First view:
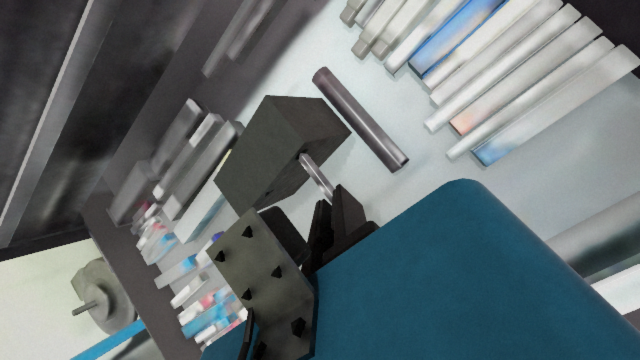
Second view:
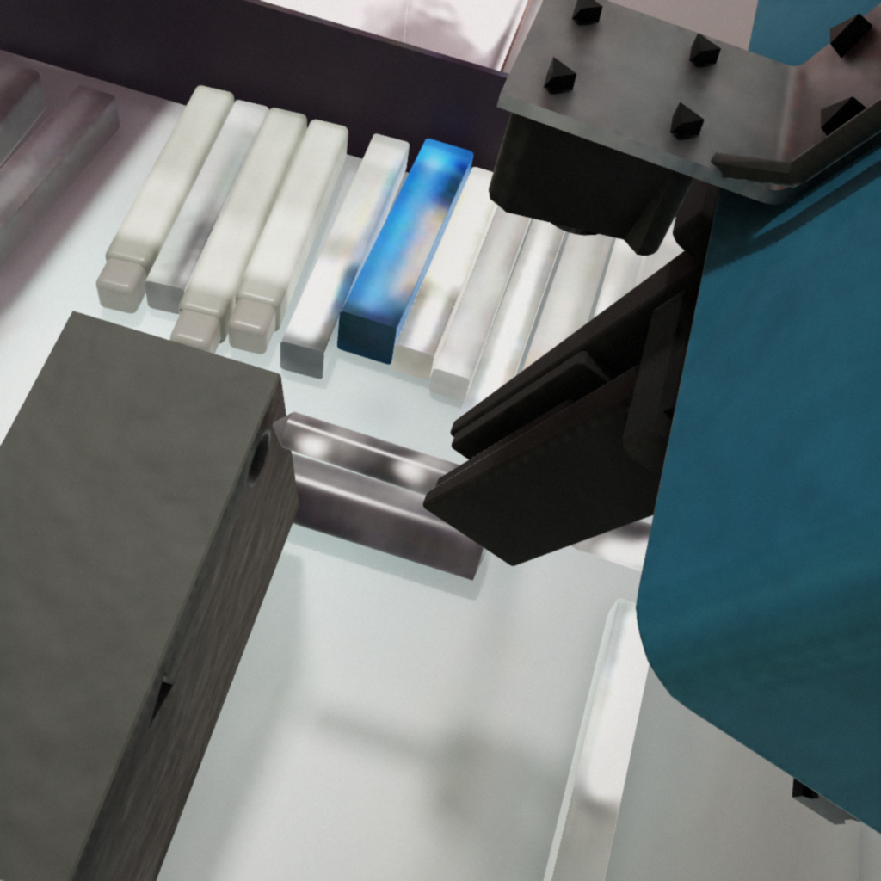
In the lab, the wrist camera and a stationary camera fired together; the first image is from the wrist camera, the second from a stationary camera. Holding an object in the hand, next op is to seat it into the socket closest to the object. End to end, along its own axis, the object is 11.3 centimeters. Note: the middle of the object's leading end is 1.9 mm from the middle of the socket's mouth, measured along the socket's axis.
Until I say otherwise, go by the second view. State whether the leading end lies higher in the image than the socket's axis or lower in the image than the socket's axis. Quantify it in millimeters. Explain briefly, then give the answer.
Leading end at [273, 424], socket at [259, 458]
Gap along the axis ≈ 1.9 mm
Pushed straight in, it lands at [264, 421]
Its miss has a component of 37.1 px toward the top of the picture
Scale that way ≈ 4.74 px/mm
Offset = 37.1 / 4.74 = 7.8 mm
Answer: 7.8 mm higher
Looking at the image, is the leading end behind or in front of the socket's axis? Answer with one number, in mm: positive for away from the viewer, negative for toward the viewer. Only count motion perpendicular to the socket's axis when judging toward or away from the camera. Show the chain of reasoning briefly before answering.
The second view: leading end at [273, 424], socket at [259, 458]
The first view: leading end at [300, 153], socket at [301, 154]
Let g be the gap along the axis, d the offset away from the second view's camera, and s the offset downward in the second view
s ≈ -7.8 mm
In the second view it looks 0.6 mm out along the axis: 0.98 g + 0.21 d = 0.6
In the first view it looks -0.1 mm across the axis (right is positive): 0.81 d - 0.59 s = -0.1
Solving: g = 1.9 mm, d = -5.8 mm
Answer: -5.8
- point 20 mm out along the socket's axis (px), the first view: [317, 174]
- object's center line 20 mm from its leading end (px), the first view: [316, 175]
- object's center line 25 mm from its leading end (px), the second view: [386, 461]
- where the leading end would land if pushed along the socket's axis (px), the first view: [298, 151]
